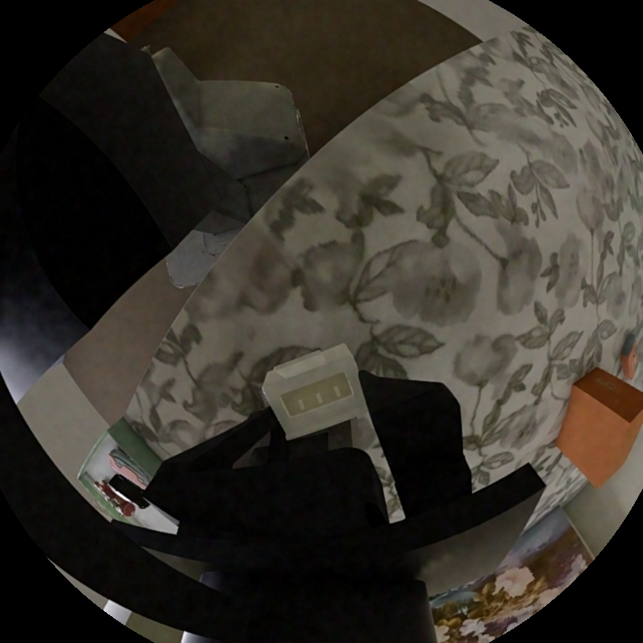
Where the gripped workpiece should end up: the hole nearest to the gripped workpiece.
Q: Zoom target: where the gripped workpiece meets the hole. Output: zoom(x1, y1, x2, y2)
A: zoom(140, 280, 490, 630)
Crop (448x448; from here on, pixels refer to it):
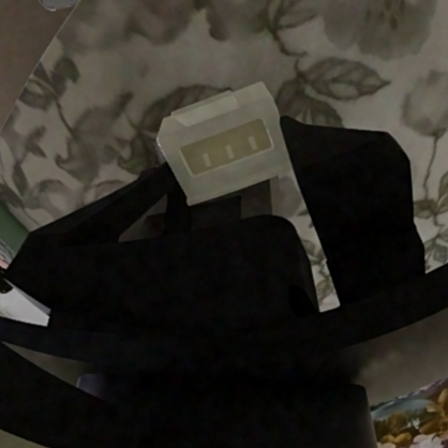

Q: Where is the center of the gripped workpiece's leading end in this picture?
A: (239, 174)

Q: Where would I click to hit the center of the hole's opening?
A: (186, 226)

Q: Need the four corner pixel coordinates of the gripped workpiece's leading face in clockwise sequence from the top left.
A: (190, 177), (285, 142), (298, 167), (188, 206)

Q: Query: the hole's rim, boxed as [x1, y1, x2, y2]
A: [129, 194, 242, 255]

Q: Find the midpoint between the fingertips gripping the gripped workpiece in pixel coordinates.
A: (231, 150)

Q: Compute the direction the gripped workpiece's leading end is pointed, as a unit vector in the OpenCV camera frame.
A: [0.35, 0.92, 0.19]

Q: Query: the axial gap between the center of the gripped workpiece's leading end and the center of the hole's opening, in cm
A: 1.26

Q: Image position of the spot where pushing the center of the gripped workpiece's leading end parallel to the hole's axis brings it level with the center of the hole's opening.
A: (249, 194)

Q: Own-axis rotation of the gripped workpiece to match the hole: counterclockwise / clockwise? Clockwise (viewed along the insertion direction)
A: Clockwise

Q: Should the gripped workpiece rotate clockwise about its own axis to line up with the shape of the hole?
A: Yes

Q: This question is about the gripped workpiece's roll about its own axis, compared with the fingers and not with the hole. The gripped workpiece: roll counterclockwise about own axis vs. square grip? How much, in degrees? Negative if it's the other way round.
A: 8

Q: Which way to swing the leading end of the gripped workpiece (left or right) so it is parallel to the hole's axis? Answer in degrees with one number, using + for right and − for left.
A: 1

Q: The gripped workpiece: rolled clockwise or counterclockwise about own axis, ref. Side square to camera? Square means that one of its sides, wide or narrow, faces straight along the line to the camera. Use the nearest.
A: Clockwise

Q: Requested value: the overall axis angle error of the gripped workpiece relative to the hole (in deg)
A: 1
